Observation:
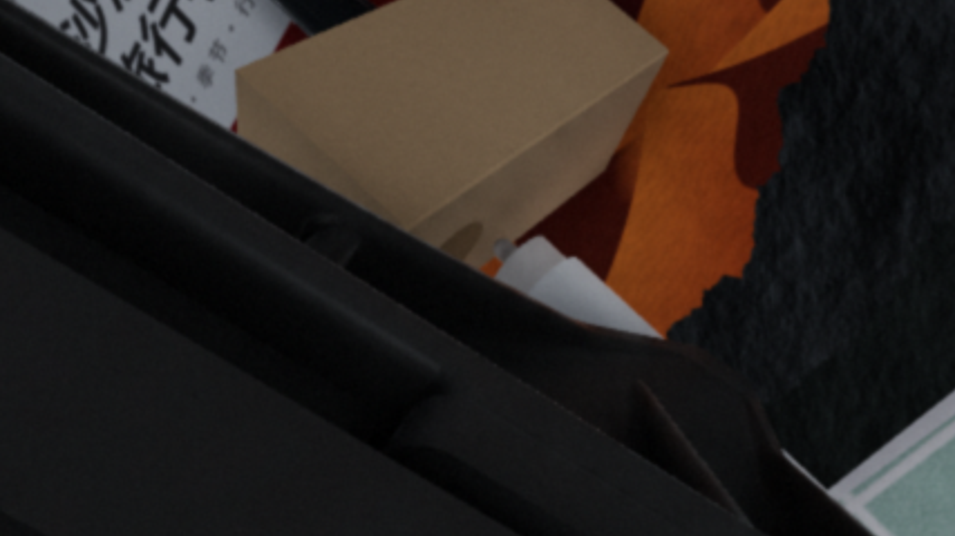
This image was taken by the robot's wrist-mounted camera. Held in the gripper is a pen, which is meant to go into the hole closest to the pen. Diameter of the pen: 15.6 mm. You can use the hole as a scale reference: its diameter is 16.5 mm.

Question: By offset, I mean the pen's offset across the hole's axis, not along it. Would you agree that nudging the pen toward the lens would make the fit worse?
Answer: No
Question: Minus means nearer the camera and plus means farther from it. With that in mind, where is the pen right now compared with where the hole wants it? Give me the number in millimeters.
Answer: +4.0 mm
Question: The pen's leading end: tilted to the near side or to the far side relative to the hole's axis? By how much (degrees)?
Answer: far side, 6 degrees
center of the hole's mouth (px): [449, 256]
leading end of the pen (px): [495, 241]
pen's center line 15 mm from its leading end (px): [553, 296]
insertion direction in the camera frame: [-0.74, -0.66, 0.12]
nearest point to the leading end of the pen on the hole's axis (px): [462, 268]
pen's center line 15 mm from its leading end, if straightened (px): [556, 296]
